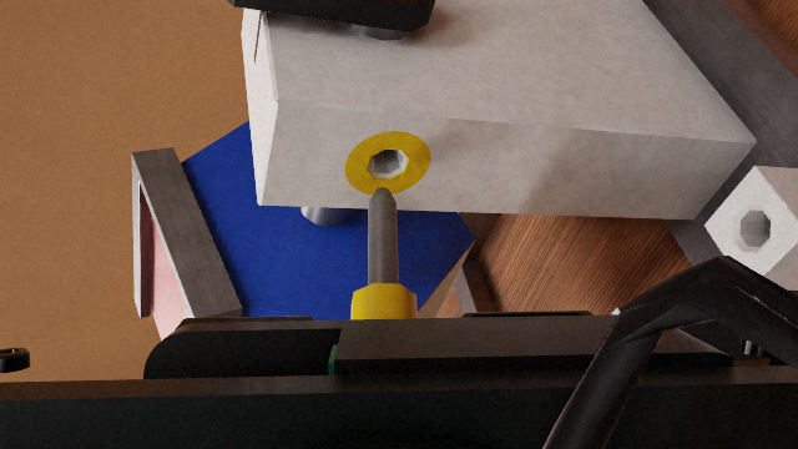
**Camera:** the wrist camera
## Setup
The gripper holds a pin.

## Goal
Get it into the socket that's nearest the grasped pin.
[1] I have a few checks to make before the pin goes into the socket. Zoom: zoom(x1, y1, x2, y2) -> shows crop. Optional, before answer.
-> zoom(280, 150, 450, 320)
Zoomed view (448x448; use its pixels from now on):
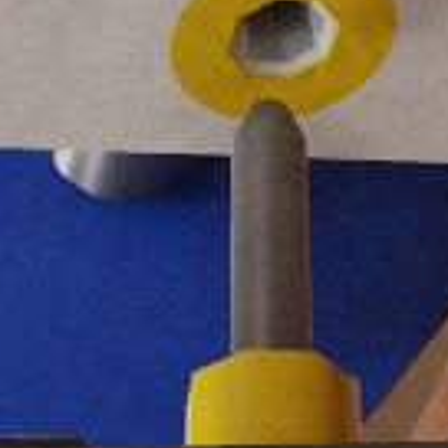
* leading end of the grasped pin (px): (268, 108)
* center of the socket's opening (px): (284, 40)
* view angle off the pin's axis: 50°
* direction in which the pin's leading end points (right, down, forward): [-0.02, -0.80, 0.60]
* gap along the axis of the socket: 8.7 mm
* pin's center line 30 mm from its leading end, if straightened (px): (326, 321)
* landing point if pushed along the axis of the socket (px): (254, 54)
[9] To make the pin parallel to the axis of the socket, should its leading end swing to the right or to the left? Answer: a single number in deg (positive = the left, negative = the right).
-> 11
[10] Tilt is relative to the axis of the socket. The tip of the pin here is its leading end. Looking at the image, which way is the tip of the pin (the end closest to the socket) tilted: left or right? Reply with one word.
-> right
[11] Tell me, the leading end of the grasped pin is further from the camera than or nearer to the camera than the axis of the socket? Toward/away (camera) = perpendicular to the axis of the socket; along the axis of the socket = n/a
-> further
